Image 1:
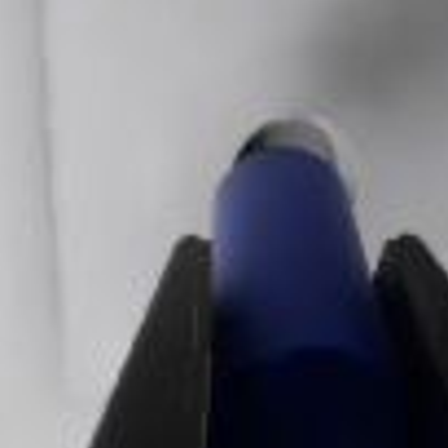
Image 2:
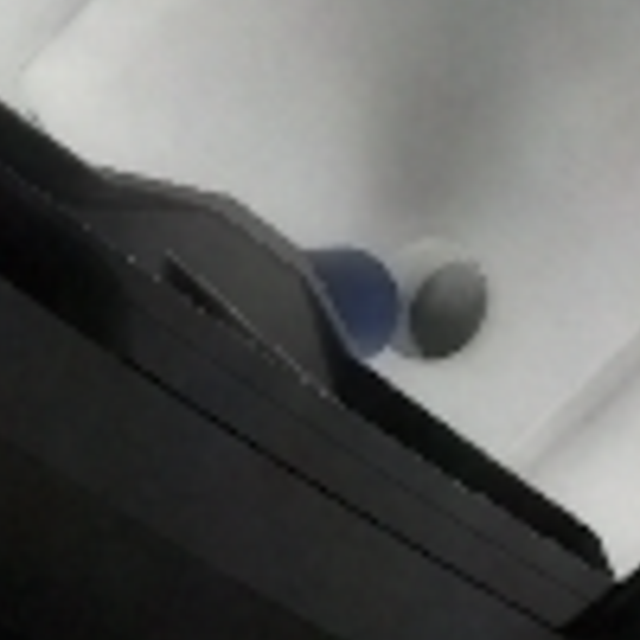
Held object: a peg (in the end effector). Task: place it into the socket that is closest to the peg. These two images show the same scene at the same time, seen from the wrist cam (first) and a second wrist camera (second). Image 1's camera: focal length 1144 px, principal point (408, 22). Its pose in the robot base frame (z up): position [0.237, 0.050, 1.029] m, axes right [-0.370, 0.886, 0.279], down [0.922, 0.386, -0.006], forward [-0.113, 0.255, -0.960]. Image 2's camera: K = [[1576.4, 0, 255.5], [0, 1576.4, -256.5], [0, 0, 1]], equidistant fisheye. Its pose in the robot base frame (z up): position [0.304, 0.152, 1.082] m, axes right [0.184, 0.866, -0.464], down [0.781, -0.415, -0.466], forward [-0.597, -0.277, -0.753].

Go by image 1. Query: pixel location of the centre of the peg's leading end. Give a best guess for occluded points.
(281, 211)

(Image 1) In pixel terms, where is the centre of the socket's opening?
(296, 181)

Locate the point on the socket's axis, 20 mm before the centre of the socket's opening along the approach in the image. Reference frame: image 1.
(327, 203)

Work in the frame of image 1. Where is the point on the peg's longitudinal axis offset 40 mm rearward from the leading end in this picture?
(301, 386)

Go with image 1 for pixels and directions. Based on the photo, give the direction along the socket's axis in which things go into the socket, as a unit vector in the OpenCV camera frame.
[-0.28, 0.01, 0.96]

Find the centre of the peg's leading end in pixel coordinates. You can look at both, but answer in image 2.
(343, 306)

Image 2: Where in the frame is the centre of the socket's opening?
(429, 300)

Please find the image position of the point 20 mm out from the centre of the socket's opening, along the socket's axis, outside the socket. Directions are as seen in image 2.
(370, 274)

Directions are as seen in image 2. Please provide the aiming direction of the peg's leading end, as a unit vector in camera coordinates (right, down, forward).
[0.44, 0.26, 0.86]

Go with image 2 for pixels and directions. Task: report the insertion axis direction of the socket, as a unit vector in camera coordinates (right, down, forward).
[0.46, 0.47, 0.75]

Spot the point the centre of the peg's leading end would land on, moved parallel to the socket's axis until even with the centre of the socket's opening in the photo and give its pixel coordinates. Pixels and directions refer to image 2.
(403, 329)

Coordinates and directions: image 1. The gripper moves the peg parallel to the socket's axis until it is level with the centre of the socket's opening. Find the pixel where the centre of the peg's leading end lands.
(255, 188)

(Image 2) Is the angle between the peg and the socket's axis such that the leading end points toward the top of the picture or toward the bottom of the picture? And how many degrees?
Unclear from this view: probably between 37.0 degrees up and 4.0 degrees up. A closer look or another angle would help.

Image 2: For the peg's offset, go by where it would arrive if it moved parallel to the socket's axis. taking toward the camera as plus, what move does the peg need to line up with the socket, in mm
+1.9 mm

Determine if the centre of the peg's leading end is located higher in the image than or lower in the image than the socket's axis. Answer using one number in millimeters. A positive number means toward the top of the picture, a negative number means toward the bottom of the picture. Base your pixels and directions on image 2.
-5.1

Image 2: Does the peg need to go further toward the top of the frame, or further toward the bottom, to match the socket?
Further toward the top

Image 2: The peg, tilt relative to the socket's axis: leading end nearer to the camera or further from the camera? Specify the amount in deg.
Hard to tell from this view: somewhere between 14.0 degrees nearer and 19.0 degrees further. I'd look again from closer, or from another side.

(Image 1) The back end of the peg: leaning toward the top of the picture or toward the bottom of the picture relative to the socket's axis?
Down

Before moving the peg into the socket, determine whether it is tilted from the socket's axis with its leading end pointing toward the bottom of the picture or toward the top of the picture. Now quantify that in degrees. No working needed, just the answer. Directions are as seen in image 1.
Up, 11.4 degrees
